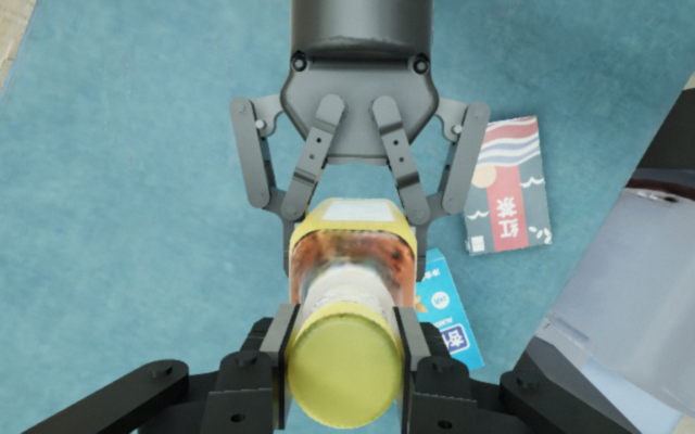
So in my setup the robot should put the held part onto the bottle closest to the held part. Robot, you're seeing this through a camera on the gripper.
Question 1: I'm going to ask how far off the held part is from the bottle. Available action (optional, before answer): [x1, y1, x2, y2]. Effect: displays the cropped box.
[270, 264, 440, 434]
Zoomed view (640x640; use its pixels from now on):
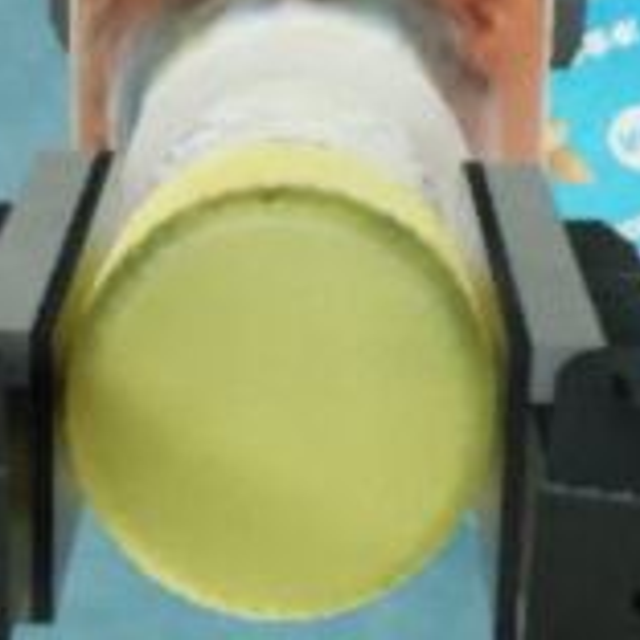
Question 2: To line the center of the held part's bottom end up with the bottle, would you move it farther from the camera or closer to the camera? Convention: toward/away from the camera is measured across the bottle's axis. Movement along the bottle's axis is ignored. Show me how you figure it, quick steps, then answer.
Leading end at [284, 328], bottle at [288, 282]
Gap along the axis ≈ 3.4 mm
Pushed straight on, it lands at [286, 311]
Its miss has a component of 29.0 px farther from the camera
Scale that way ≈ 11.46 px/mm
Offset = 29.0 / 11.46 = 2.5 mm
Answer: closer
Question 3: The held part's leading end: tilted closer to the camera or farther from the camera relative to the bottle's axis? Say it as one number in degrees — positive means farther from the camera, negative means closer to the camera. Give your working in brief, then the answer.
If it were straight, the held part would be seen about 23° from end-on
It's seen about 15° from end-on
Its tail end leans 23 - 15 = 8° closer to the camera, so its leading end points farther from the camera
Answer: 8
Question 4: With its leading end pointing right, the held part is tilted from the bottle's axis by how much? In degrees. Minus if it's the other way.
-1
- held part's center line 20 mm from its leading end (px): [280, 405]
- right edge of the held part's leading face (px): [473, 350]
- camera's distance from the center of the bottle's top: 15.4 cm
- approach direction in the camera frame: [0.04, -0.12, 0.99]
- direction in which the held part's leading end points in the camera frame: [0.01, 0.01, 1.00]
